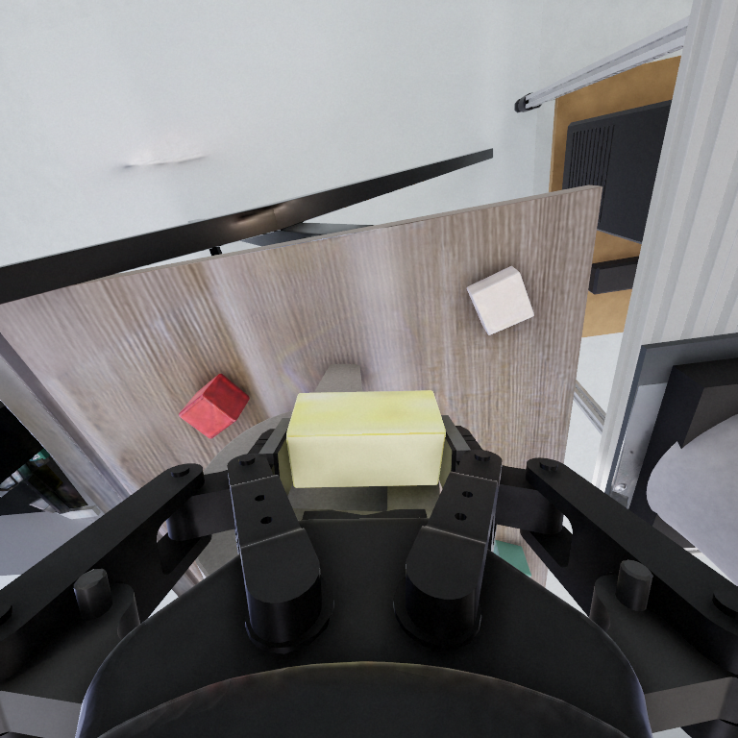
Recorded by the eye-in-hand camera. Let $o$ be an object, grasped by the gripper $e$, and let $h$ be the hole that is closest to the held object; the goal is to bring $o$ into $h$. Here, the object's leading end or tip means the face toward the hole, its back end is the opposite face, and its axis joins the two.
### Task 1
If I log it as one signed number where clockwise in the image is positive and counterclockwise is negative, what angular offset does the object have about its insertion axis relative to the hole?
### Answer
-4°

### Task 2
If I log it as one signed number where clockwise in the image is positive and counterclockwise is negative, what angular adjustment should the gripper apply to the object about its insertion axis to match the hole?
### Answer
4°

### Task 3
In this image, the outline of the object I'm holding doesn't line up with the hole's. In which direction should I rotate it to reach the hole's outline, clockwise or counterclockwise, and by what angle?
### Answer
Clockwise, 4°.

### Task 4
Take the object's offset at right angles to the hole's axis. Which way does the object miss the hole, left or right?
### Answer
right

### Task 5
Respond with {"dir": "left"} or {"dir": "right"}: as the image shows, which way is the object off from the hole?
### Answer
{"dir": "right"}
